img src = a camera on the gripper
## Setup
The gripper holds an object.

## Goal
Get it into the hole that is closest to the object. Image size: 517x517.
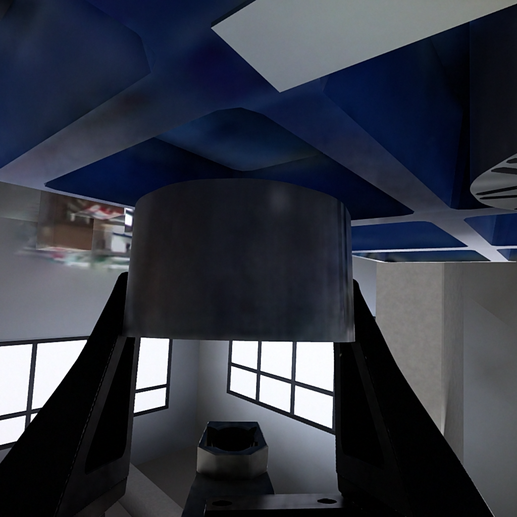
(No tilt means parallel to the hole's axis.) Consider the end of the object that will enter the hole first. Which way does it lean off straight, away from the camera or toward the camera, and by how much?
Away from the camera, 8°
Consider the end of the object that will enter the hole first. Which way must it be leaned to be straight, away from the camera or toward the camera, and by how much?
Toward the camera, 8°
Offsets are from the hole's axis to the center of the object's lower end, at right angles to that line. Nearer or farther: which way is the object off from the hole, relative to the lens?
Nearer
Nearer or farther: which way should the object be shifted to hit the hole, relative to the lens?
Farther
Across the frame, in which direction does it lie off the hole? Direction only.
right
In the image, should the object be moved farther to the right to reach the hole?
No
